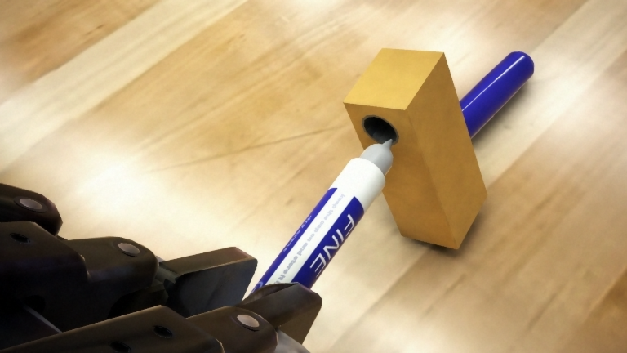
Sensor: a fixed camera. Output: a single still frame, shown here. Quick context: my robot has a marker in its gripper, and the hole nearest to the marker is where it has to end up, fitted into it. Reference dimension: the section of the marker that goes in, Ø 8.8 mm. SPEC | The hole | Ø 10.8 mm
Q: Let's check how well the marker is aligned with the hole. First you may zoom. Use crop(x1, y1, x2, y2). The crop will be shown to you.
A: crop(320, 100, 460, 240)
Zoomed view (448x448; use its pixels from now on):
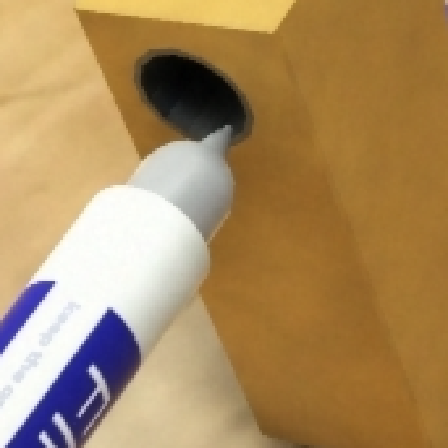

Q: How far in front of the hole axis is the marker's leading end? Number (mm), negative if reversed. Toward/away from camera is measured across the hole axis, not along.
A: 1.6

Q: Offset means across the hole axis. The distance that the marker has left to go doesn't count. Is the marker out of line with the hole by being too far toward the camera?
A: Yes

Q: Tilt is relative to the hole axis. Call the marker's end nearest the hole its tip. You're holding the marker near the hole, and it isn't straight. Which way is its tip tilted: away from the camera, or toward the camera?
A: away

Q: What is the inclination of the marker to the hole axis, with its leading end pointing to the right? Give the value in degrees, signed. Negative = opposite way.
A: 2

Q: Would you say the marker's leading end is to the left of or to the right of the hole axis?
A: right

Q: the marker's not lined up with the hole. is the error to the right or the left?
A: to the right
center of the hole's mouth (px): (192, 98)
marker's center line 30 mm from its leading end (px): (60, 357)
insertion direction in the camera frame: [0.51, -0.71, 0.48]
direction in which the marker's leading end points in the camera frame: [0.52, -0.66, 0.55]
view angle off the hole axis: 56 degrees
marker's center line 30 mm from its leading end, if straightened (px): (63, 376)
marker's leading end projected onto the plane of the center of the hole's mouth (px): (237, 115)
